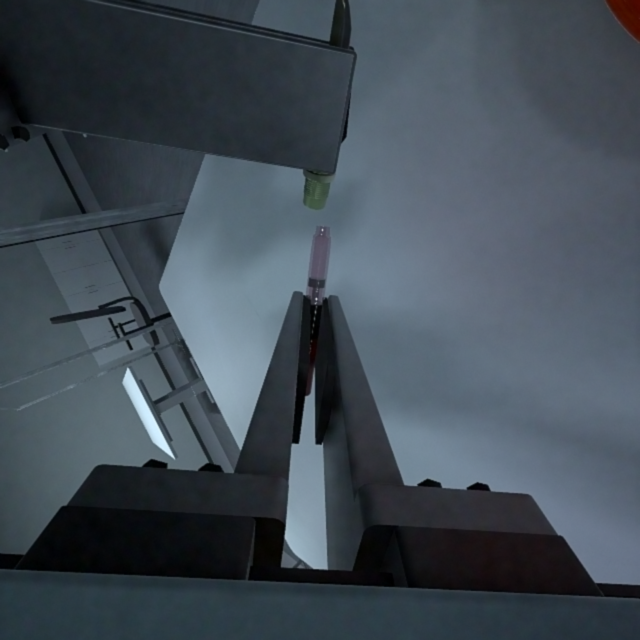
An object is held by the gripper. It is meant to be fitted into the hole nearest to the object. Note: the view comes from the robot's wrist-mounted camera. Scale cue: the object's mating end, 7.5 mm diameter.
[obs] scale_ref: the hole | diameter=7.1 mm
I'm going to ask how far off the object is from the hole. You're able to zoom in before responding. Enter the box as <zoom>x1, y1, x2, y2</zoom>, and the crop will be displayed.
<zoom>270, 190, 400, 320</zoom>
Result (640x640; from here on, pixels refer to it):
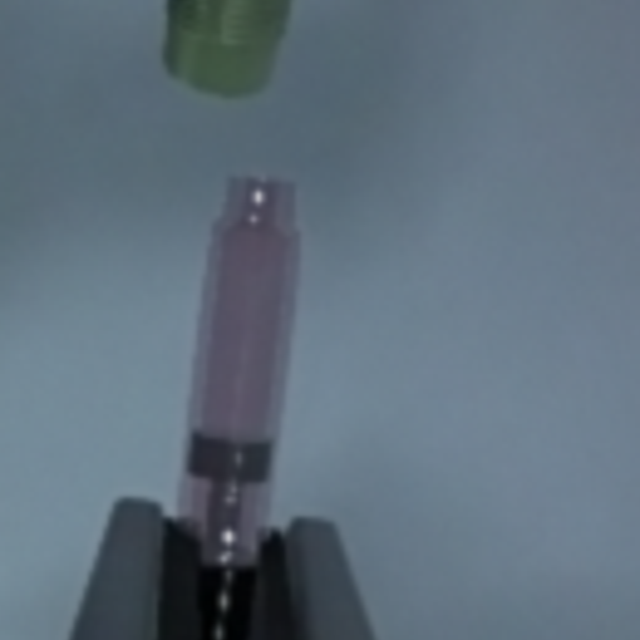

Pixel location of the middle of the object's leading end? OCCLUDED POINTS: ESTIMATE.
(263, 178)

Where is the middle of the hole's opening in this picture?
(217, 72)

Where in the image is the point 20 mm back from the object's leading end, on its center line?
(232, 437)

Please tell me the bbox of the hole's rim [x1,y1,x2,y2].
[170, 50, 264, 95]

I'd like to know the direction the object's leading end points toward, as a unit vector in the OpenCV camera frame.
[0.12, -0.95, -0.29]

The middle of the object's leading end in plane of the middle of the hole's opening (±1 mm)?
No

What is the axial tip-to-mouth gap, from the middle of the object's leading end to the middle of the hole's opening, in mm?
5.6

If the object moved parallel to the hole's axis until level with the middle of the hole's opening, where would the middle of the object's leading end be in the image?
(277, 108)

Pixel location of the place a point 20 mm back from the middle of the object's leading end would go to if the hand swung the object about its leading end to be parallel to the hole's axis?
(222, 393)

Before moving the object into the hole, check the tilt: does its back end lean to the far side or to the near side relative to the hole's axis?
Near side

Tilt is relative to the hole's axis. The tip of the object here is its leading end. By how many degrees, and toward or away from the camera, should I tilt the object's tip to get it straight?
26 degrees, toward the camera.

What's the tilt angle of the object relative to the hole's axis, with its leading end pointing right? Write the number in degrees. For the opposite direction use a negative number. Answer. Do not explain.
-4

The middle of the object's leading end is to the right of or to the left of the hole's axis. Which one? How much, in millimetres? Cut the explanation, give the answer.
4.8 mm right

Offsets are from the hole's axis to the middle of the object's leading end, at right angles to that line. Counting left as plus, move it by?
4.8 mm

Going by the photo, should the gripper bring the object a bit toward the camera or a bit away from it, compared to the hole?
A bit away from the camera, 4.0 mm.

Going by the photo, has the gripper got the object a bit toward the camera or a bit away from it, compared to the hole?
A bit toward the camera, 4.0 mm.
